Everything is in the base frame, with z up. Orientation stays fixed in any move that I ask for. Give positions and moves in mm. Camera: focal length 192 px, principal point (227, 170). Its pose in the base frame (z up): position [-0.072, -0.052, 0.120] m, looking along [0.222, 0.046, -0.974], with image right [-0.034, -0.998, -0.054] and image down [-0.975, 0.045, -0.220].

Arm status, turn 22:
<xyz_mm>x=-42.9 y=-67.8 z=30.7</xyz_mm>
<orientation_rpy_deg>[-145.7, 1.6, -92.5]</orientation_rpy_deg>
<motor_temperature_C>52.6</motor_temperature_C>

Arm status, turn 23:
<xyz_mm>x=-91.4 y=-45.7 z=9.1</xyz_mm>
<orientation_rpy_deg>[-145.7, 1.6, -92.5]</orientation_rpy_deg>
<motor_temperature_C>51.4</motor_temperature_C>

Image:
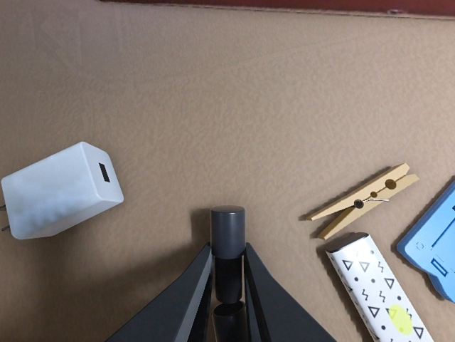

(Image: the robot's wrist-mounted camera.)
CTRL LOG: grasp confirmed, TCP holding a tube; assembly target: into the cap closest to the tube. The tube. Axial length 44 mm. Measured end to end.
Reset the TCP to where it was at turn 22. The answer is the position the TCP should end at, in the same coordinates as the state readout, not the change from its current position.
x=-42.9 y=-67.8 z=30.7
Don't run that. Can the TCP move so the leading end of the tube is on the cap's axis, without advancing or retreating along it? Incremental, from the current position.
x=-0.3 y=1.6 z=-2.7
